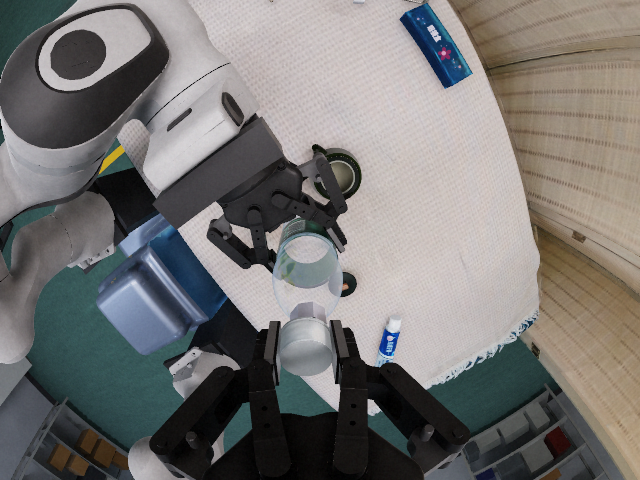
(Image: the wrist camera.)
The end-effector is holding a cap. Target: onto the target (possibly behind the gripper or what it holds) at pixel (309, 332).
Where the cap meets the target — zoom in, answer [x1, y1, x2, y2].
[250, 280, 350, 380]
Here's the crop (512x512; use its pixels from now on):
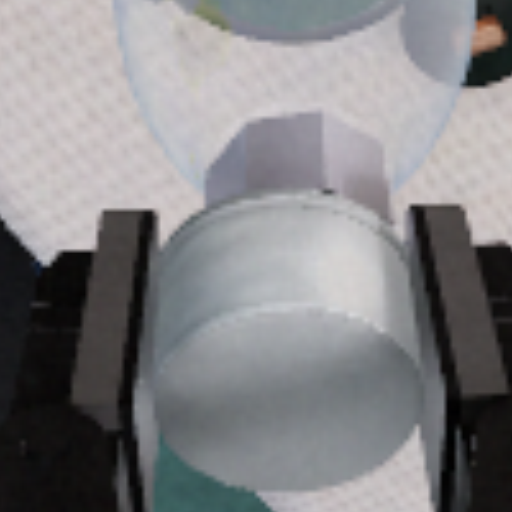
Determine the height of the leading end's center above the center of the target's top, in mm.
6.5 mm
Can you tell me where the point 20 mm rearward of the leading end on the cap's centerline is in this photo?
[288, 401]
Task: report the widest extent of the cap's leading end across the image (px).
267 px
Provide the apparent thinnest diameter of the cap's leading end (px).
197 px
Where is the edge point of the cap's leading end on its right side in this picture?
[417, 285]
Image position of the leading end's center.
[284, 290]
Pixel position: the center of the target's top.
[303, 267]
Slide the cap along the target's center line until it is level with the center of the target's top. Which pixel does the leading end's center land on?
[283, 258]
